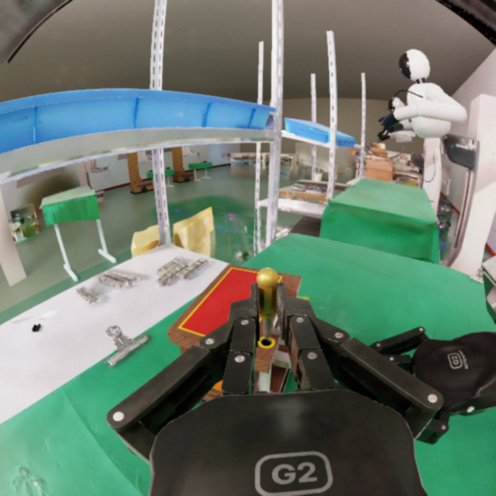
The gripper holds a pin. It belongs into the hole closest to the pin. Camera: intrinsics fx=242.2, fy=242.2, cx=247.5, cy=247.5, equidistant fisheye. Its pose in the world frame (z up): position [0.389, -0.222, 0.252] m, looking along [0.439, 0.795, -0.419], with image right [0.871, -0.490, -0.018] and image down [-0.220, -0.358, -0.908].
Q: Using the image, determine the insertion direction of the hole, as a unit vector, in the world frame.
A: [0.00, 0.00, -1.00]

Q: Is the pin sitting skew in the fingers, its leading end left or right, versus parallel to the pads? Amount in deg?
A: 0°

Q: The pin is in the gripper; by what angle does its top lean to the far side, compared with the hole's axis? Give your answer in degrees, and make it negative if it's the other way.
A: 1

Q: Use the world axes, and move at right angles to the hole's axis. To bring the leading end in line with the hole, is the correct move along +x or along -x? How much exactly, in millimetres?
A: 2.6 mm -x

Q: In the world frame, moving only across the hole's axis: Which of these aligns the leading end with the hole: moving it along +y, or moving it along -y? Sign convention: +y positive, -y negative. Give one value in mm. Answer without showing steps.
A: -3.3

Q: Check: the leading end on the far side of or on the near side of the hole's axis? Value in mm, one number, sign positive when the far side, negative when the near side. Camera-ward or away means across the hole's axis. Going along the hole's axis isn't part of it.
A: 4.2

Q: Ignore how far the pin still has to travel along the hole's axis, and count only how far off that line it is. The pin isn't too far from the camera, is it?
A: Yes, it is.

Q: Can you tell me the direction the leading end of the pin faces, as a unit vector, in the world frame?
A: [0.01, -0.02, -1.00]

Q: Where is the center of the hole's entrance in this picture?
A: (266, 342)

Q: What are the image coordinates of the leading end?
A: (267, 336)

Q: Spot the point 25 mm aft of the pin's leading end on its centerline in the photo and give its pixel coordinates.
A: (267, 311)

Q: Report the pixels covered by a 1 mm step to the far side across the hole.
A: 0.9

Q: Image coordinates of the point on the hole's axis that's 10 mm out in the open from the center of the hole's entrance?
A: (266, 333)

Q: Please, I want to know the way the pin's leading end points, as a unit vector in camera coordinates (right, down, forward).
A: [0.04, 0.91, 0.41]

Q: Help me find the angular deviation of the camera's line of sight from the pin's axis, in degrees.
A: 45

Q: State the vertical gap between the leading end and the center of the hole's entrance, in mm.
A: 1.9

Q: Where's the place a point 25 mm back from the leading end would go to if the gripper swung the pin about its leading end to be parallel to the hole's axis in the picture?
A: (268, 312)

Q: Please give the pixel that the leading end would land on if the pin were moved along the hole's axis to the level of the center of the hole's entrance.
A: (266, 338)

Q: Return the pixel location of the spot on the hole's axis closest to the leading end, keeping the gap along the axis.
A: (266, 340)
